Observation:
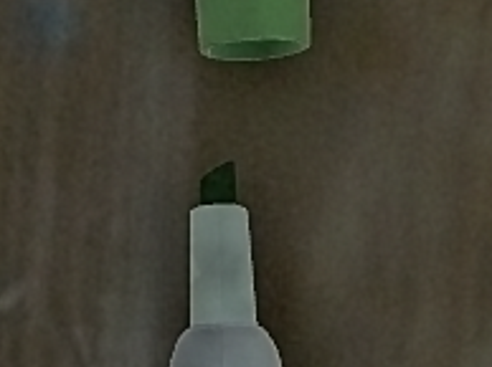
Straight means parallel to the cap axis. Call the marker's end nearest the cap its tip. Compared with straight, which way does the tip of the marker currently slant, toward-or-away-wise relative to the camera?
Away from the camera
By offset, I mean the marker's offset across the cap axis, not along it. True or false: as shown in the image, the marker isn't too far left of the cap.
False
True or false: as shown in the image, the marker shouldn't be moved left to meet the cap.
True
